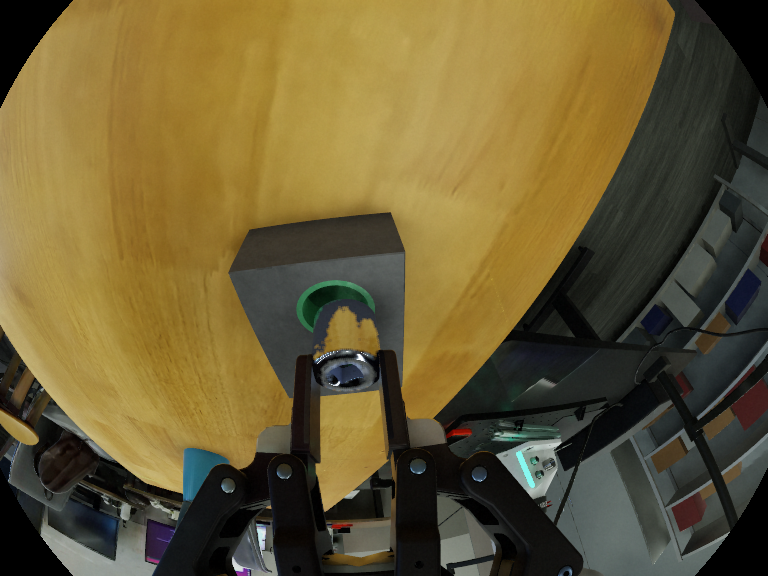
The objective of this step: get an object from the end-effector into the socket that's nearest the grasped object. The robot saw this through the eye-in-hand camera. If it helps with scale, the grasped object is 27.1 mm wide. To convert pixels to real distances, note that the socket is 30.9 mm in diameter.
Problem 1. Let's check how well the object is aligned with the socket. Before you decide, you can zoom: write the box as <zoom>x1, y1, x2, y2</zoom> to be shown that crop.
<zoom>270, 230, 440, 400</zoom>
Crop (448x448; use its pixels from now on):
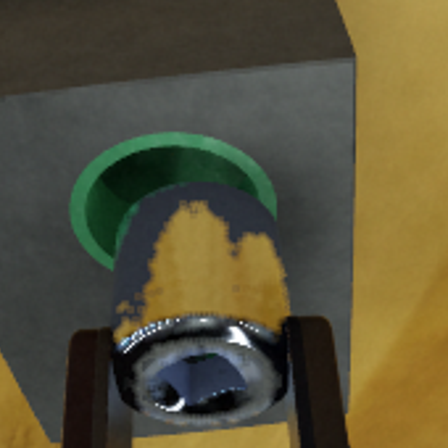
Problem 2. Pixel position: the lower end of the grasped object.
(198, 242)
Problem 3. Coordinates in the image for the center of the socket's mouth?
(173, 215)
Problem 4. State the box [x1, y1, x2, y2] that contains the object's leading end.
[116, 180, 279, 295]
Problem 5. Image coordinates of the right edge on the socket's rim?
(261, 212)
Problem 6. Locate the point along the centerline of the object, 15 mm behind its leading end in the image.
(200, 312)
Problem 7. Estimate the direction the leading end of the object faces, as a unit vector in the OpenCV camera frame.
[-0.11, -0.63, 0.77]
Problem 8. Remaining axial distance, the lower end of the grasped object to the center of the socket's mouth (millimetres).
8.1 mm
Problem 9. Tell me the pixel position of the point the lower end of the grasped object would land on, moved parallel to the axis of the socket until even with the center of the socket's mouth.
(196, 208)
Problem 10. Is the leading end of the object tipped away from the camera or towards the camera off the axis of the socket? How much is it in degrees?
0°
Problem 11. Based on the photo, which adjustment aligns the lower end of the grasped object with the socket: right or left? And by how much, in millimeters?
4.1 mm left
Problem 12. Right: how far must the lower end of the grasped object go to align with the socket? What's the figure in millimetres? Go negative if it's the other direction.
-4.1
